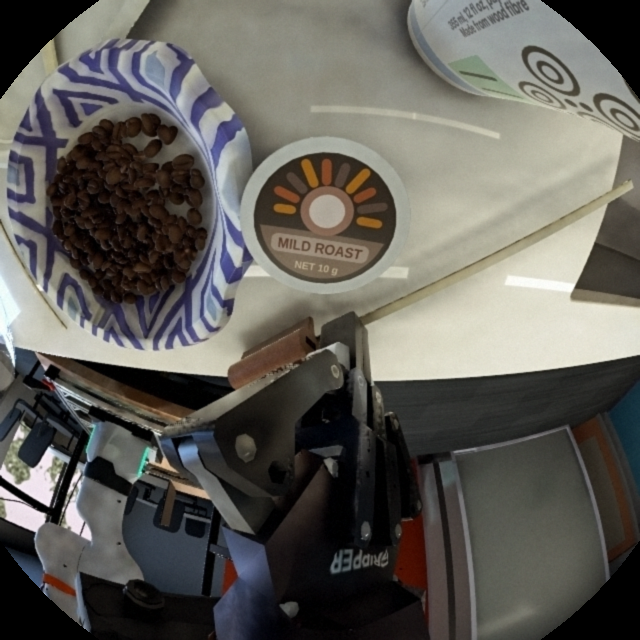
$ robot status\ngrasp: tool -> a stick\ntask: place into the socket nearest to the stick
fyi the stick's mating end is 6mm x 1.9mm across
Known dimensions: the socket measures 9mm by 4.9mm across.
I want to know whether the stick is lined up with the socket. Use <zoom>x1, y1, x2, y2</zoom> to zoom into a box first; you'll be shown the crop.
<zoom>270, 270, 370, 370</zoom>
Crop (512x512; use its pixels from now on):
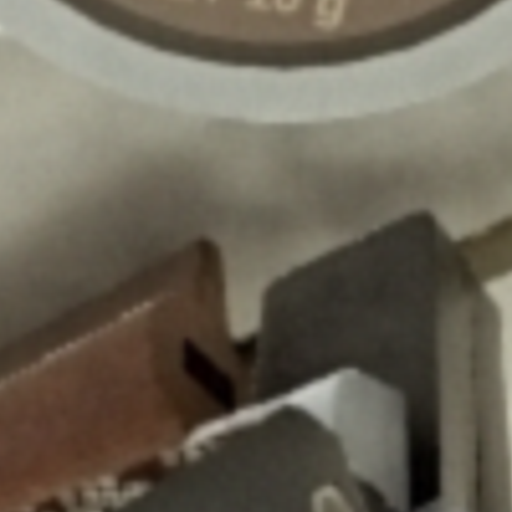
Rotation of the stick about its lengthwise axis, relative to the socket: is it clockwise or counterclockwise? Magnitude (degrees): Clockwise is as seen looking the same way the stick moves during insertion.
Can't tell exactly from this view: probably between 29° clockwise and 16° counterclockwise. I'd look again from closer, or from another side.
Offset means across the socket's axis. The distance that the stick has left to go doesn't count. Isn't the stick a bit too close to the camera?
No
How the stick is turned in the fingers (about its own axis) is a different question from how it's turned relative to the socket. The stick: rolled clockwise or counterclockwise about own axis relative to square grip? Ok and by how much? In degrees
Unclear from this view: somewhere between 27° clockwise and 17° counterclockwise. I'd look again from closer, or from another side.
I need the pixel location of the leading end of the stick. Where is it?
(245, 361)
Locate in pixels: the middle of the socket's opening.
(209, 376)
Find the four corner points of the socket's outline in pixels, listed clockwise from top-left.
(184, 335), (234, 382), (233, 416), (181, 368)
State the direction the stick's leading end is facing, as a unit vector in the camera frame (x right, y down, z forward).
[-0.81, 0.41, 0.41]
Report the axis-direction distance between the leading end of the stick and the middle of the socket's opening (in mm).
0
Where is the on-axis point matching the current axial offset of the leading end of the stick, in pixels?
(210, 375)
